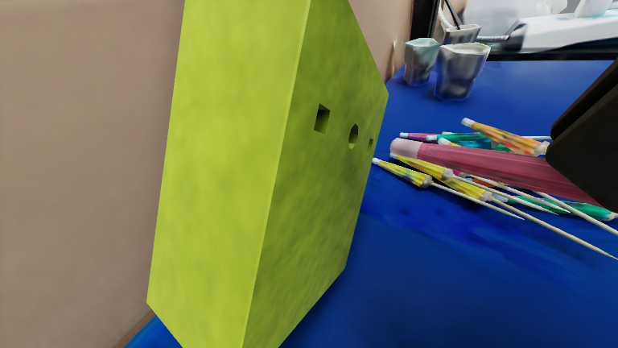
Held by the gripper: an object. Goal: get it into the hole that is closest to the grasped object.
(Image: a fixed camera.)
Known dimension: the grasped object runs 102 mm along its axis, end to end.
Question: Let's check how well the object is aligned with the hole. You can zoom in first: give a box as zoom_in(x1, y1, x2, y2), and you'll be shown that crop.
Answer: zoom_in(310, 20, 560, 270)
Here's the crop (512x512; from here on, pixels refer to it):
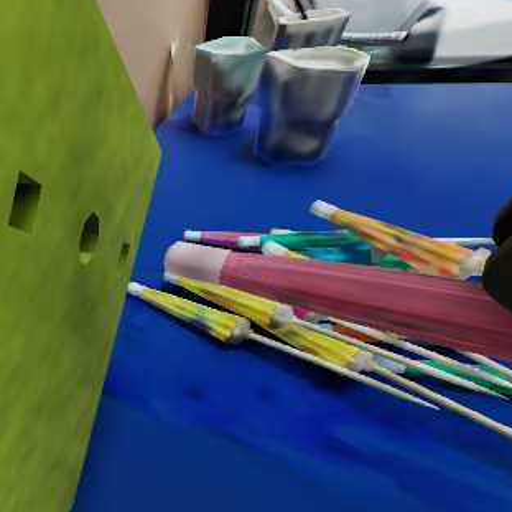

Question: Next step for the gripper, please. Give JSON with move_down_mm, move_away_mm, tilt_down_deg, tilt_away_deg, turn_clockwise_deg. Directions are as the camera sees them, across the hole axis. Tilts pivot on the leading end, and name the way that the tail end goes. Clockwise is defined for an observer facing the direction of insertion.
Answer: {"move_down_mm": -0.9, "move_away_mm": 8.2, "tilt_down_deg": -2, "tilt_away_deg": 12, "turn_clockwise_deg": 0}

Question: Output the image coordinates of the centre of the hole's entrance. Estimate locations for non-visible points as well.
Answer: (89, 238)

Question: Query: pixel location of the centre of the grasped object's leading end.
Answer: (168, 257)

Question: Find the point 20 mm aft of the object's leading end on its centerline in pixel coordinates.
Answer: (331, 289)

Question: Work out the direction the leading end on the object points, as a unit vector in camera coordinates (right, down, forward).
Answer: [-0.71, -0.29, 0.65]

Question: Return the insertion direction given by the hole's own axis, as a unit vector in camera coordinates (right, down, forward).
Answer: [-0.84, -0.24, 0.48]

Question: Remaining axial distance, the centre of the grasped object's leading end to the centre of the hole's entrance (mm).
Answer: 15.5 mm

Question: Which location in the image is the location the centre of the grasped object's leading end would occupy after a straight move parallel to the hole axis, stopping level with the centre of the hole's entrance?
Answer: (72, 241)
